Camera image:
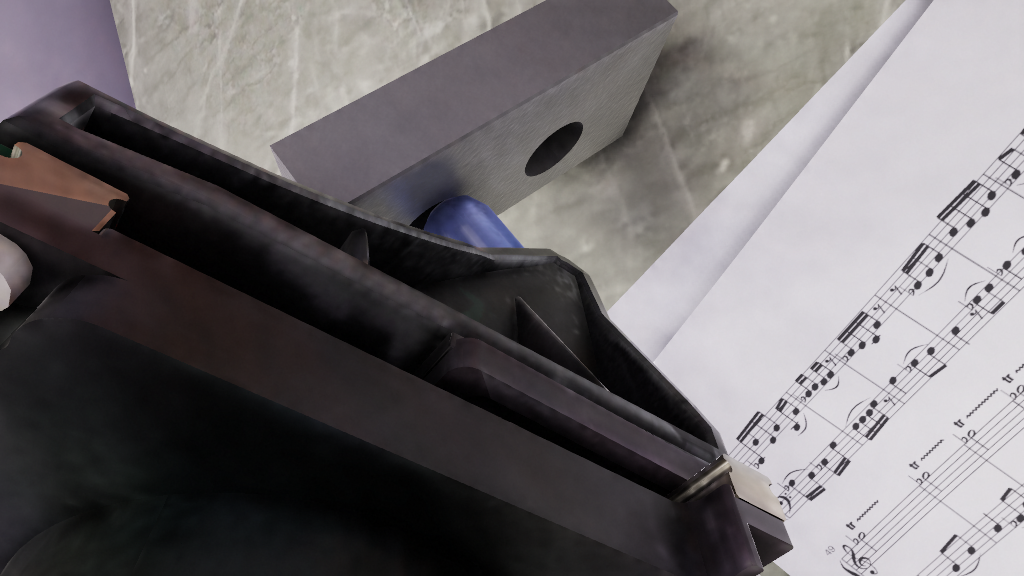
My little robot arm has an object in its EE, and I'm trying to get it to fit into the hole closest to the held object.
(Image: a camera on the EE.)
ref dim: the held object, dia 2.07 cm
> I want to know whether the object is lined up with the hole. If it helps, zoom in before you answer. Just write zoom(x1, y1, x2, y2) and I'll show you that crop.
zoom(350, 140, 520, 310)
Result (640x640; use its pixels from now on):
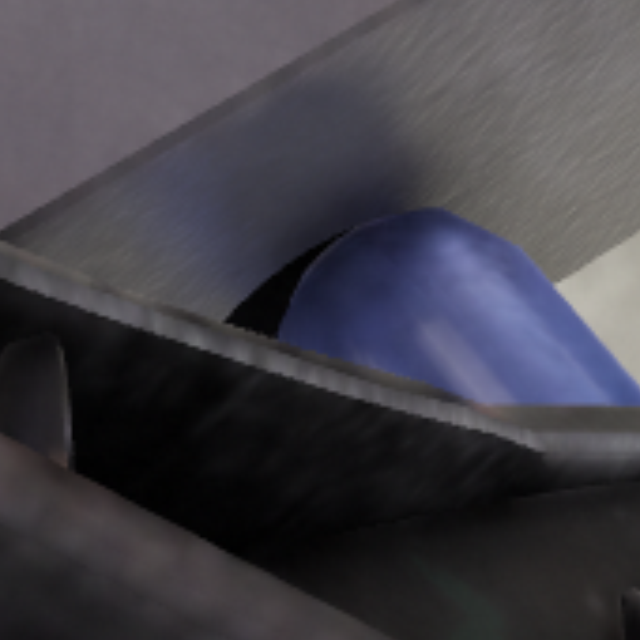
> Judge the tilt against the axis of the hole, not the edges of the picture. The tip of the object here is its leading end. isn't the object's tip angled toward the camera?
no
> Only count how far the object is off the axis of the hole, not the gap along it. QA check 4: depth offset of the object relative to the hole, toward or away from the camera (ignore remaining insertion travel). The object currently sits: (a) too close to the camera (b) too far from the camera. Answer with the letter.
a
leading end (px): (351, 268)
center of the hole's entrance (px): (309, 322)
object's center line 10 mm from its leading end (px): (432, 366)
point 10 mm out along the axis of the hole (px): (388, 421)
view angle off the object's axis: 65°
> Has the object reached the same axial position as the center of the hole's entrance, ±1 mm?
yes
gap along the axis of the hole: 0.6 mm
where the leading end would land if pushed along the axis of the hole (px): (346, 262)
